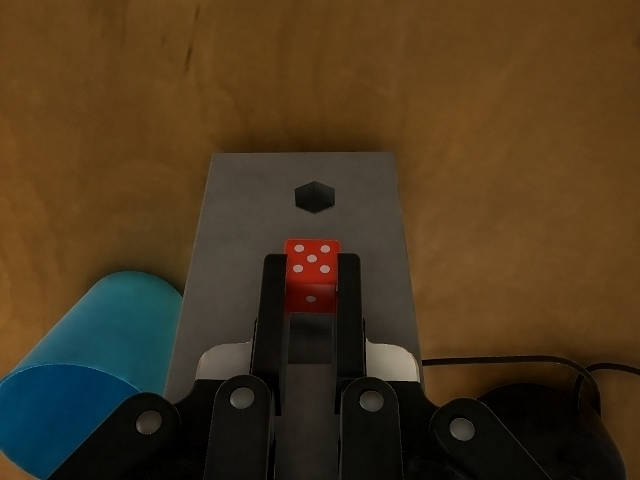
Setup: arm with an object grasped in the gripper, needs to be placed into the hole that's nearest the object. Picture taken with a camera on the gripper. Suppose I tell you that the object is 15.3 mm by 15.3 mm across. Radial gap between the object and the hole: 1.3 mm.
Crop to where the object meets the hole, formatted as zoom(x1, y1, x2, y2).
zoom(260, 240, 410, 390)
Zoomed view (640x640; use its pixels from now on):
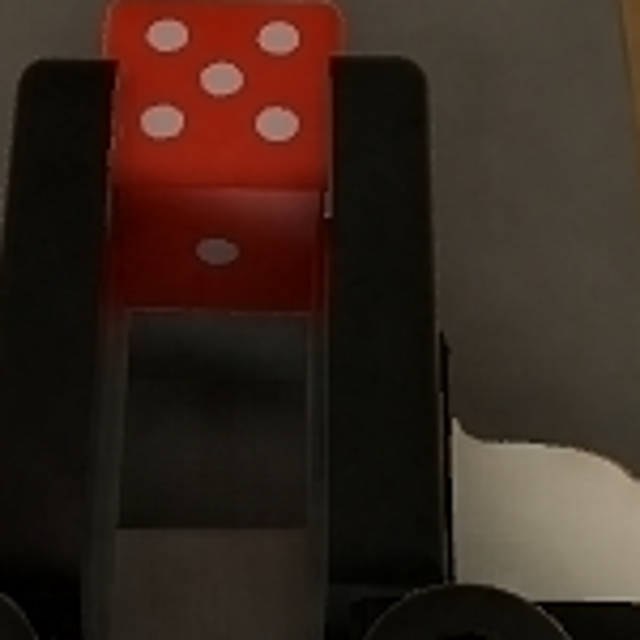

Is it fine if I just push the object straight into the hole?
Not yet. Move the object 3.2 mm closer to the camera. Then guide it straight in.

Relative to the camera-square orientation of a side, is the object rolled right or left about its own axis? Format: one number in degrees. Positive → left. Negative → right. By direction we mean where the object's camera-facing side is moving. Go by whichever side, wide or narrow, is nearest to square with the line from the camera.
2

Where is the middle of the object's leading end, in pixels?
(221, 226)

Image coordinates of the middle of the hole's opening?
(224, 416)

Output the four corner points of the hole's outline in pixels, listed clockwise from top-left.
(105, 313), (345, 311), (351, 527), (93, 528)

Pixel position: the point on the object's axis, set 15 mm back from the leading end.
(221, 81)

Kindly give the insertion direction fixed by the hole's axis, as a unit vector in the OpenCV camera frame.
[0.01, 0.66, 0.75]

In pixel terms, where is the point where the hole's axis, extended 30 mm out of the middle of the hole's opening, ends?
(211, 162)

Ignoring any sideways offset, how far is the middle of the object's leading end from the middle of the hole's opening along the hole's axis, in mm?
18.8 mm

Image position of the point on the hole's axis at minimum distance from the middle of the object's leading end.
(216, 266)

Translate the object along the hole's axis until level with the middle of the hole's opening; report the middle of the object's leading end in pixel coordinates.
(227, 378)
